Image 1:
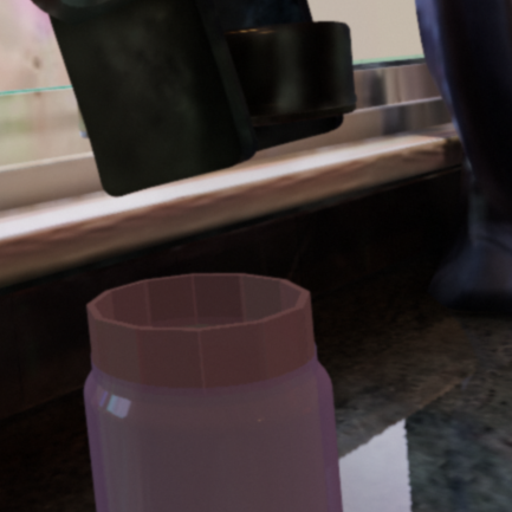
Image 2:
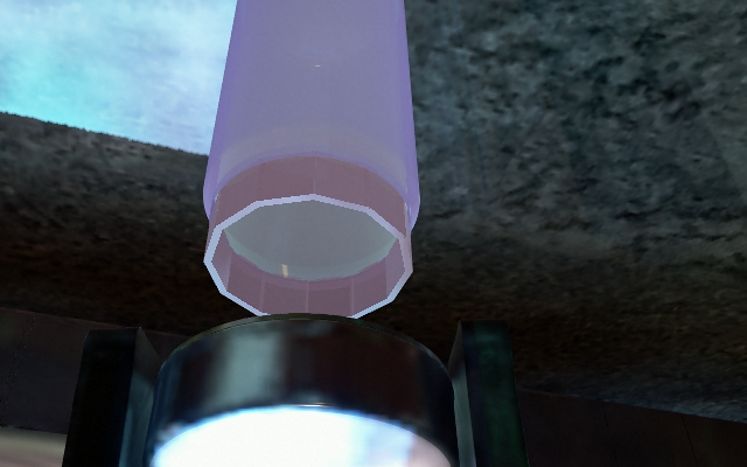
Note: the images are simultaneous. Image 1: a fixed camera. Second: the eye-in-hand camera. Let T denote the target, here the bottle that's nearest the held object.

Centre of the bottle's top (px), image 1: x=194, y=298
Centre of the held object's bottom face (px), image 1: x=212, y=124
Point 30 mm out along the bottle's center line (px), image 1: x=177, y=130
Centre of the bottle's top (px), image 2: x=309, y=266
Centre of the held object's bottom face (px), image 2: x=306, y=395
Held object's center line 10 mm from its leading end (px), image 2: x=303, y=457
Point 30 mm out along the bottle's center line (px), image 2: x=302, y=413
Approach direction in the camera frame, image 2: [-0.02, -0.75, 0.66]
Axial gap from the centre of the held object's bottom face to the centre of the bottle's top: 30.6 mm
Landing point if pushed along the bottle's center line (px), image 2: x=313, y=243
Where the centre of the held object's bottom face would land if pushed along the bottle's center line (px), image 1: x=229, y=301
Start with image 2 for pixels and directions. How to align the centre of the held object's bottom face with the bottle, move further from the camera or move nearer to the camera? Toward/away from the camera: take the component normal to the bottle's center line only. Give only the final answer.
Further
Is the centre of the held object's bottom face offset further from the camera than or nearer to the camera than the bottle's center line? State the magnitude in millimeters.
6.8 mm nearer
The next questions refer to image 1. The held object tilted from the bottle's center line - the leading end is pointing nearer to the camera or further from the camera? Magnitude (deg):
0.2 degrees further
